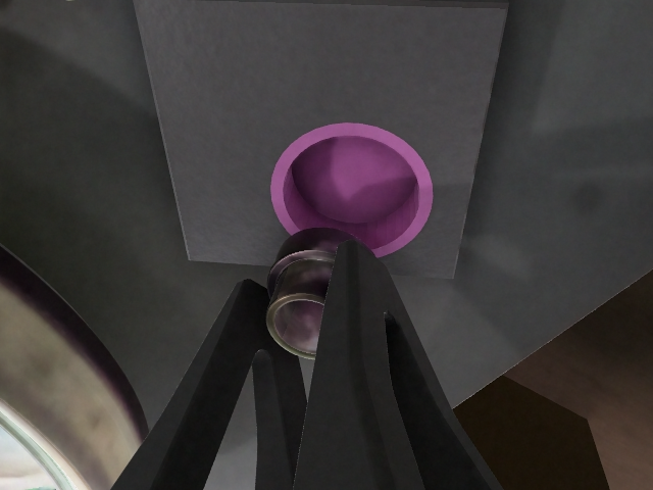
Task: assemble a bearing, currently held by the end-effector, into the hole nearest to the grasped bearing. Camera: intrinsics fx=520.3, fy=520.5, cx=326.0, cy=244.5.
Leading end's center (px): (328, 270)
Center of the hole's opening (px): (350, 198)
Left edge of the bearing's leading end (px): (276, 259)
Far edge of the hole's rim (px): (342, 250)
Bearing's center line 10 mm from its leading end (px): (319, 299)
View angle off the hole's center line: 33.2 deg
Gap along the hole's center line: 5 mm
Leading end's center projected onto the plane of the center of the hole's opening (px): (331, 255)
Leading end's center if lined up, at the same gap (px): (348, 212)
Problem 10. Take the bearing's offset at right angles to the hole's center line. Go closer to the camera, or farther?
Closer.
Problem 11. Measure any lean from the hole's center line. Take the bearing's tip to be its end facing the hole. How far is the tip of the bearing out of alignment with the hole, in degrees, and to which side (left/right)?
6.0 degrees, right
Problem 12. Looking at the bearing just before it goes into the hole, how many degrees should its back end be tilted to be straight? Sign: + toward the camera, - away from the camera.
-2.1°
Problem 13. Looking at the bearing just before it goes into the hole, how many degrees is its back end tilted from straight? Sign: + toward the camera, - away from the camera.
+2.1°
